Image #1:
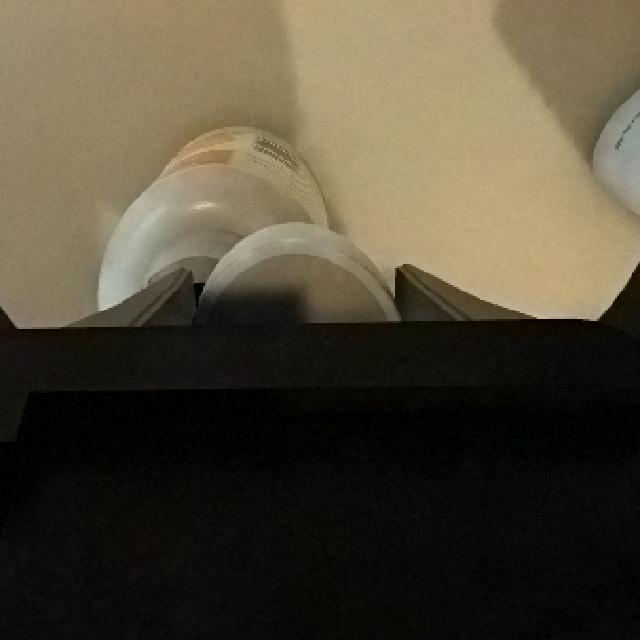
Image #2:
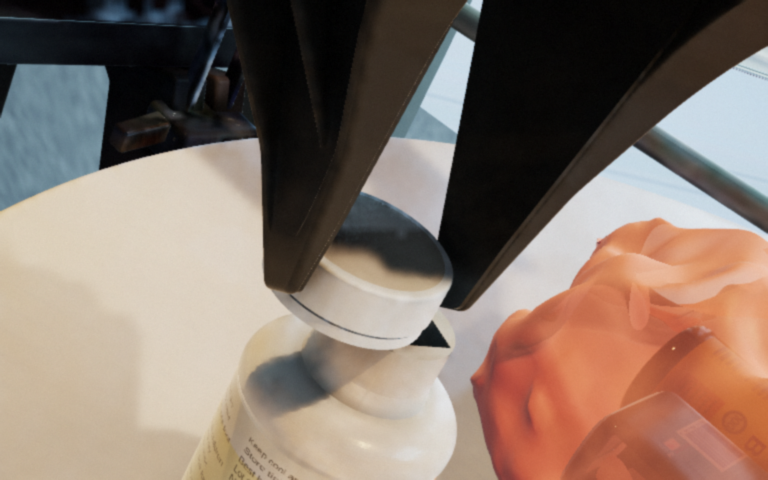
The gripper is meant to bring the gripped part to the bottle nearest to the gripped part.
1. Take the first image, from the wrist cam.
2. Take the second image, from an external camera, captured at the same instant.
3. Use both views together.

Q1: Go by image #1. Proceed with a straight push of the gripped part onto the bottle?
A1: Not yet. Shift the gripped part 19 mm to the left and 9 mm further from the camera. Then guide it straight on.

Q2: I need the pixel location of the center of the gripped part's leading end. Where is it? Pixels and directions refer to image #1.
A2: (297, 329)

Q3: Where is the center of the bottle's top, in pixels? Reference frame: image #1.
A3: (200, 339)

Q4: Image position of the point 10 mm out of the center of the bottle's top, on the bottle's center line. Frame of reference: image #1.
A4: (192, 361)

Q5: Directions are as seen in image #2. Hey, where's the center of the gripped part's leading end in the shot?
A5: (344, 290)

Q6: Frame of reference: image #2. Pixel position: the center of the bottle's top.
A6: (396, 315)

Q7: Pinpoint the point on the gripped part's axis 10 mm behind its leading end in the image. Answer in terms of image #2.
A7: (362, 254)

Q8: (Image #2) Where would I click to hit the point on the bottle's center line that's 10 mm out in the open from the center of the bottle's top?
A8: (414, 282)

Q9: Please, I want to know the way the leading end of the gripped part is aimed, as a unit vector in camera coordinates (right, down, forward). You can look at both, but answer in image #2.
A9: [-0.41, 0.78, 0.47]

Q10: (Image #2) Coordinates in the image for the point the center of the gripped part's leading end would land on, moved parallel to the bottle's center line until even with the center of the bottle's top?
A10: (328, 319)

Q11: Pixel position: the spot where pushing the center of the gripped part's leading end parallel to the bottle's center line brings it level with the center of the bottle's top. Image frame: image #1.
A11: (298, 312)

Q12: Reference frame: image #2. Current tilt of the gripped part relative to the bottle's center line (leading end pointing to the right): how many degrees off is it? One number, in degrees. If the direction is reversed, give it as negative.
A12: 0.3

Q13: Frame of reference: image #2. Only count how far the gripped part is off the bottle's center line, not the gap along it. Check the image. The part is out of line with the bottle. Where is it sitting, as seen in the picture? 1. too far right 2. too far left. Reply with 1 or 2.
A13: 2

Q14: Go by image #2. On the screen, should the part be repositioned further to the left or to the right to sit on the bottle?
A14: It should be repositioned further to the right.
